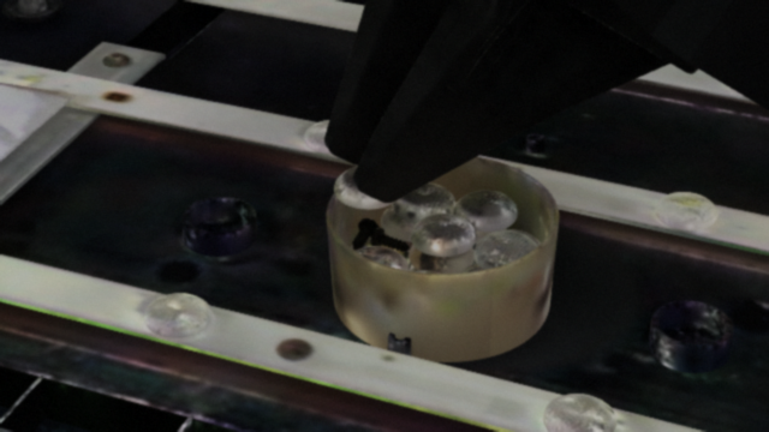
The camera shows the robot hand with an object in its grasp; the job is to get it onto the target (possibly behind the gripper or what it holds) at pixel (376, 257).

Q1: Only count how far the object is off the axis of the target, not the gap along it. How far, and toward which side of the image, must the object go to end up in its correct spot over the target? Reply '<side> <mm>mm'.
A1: right 2mm

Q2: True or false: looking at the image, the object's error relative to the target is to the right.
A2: False
